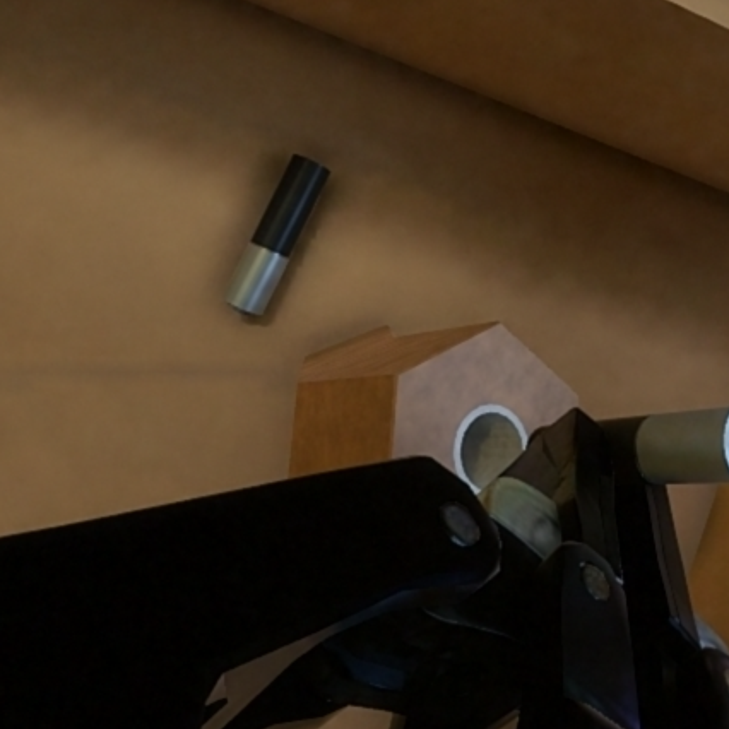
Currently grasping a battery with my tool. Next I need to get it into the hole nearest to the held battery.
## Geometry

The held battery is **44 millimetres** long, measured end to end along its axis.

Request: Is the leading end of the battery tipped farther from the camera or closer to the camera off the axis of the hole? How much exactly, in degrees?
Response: 0°
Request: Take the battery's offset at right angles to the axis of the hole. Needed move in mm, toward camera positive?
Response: -5.9 mm
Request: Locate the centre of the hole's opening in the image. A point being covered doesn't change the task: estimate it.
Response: [492, 451]
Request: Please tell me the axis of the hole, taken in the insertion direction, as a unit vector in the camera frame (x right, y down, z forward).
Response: [-0.66, 0.10, 0.74]
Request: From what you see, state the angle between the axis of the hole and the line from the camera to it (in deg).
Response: 37°
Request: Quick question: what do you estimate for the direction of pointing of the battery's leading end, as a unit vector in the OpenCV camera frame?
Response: [-0.67, 0.16, 0.73]
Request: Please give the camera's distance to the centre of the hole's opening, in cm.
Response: 16.7 cm
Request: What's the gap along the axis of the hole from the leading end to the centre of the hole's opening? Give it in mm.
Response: 23.5 mm
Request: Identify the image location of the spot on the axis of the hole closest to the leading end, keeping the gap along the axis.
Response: [571, 455]
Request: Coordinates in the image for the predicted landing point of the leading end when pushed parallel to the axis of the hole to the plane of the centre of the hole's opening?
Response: [468, 452]
